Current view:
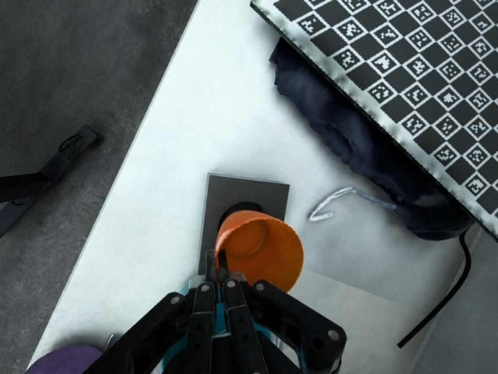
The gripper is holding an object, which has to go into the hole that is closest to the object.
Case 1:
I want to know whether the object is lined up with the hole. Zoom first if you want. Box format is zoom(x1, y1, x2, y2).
zoom(170, 170, 300, 300)
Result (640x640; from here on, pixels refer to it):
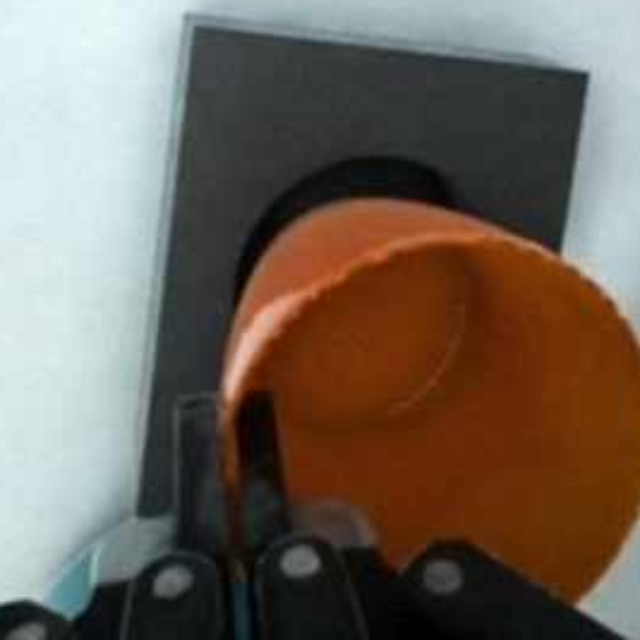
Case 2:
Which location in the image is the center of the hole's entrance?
(372, 291)
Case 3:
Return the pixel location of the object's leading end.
(354, 302)
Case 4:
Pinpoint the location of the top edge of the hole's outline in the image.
(371, 155)
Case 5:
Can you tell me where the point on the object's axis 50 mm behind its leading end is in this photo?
(407, 389)
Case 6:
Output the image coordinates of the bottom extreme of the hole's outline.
(372, 423)
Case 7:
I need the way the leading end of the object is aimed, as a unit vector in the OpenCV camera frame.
[-0.24, -0.14, 0.96]
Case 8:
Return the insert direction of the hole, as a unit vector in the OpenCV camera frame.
[-0.24, -0.14, 0.96]
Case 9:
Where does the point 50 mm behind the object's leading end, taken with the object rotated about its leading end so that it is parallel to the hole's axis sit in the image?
(408, 389)
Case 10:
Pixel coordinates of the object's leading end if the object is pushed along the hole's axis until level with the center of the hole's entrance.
(352, 300)
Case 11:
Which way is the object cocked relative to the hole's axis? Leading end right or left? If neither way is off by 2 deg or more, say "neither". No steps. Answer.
neither
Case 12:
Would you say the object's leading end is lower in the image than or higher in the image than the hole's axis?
lower
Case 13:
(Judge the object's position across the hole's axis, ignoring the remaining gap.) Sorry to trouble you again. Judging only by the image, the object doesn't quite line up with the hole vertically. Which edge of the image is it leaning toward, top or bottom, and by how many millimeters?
Bottom, 1.8 mm
